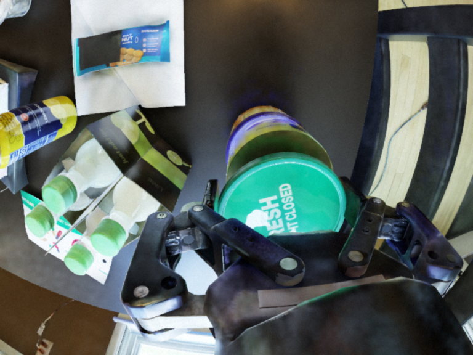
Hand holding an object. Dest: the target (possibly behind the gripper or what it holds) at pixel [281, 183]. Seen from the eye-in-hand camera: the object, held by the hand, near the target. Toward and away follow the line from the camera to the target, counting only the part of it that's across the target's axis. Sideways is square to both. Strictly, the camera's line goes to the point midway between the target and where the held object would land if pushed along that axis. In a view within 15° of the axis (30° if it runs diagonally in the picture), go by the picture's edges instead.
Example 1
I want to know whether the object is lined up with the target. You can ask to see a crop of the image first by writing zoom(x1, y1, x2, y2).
zoom(180, 80, 400, 300)
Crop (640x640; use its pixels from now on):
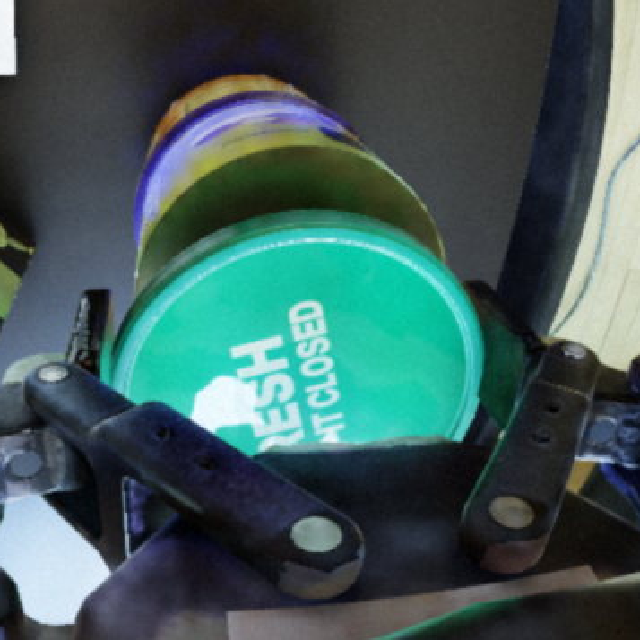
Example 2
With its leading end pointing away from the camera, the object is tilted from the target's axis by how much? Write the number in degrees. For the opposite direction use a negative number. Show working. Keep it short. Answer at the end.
If it were straight, the object would be seen about 36° from end-on
It's seen about 36° from end-on
Its back end leans 36 - 36 = 0°
Answer: 0
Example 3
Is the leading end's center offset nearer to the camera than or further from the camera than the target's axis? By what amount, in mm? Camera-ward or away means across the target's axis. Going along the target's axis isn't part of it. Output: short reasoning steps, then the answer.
Leading end at (298, 390), target at (294, 301)
Gap along the axis ≈ 27.1 mm
Pushed straight on, it lands at (282, 332)
Its miss has a component of 25.5 px further from the camera
Scale that way ≈ 3.31 px/mm
Offset = 25.5 / 3.31 = 7.7 mm
Answer: Further, 7.7 mm
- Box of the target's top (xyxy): [134, 145, 443, 429]
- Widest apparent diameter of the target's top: 314 px
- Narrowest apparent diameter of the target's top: 277 px
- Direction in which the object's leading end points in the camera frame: [0.00, -0.43, 0.90]
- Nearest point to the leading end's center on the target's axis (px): (313, 356)
